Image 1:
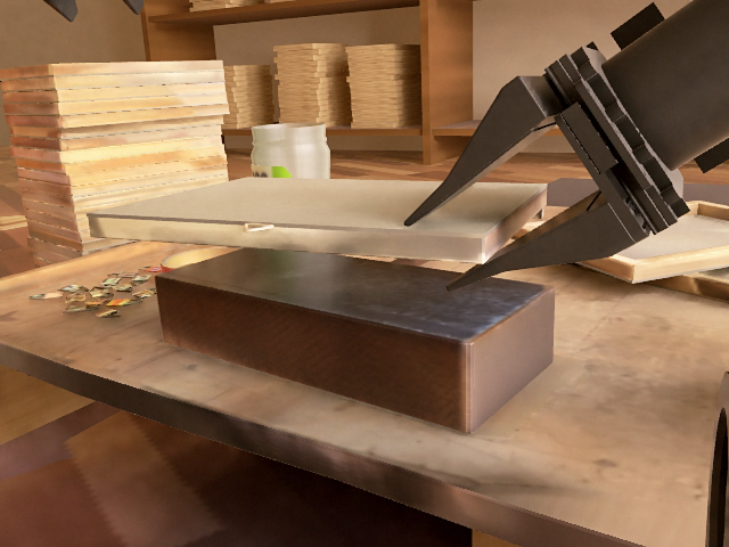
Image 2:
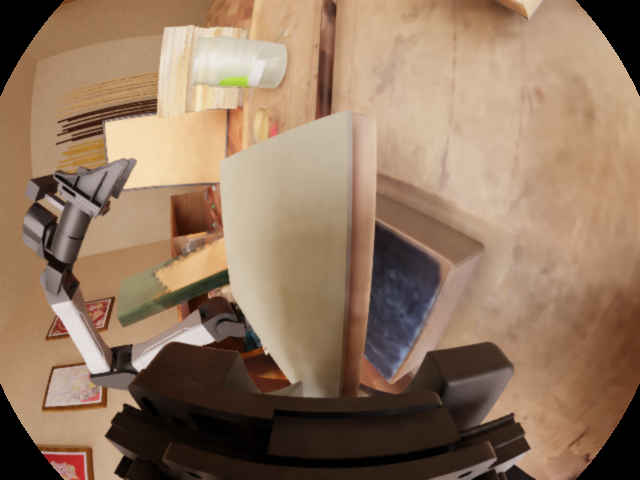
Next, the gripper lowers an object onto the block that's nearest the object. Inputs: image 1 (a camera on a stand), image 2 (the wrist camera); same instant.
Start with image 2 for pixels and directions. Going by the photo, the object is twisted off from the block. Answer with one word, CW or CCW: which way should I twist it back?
CW
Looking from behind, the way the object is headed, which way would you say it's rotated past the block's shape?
Counterclockwise.
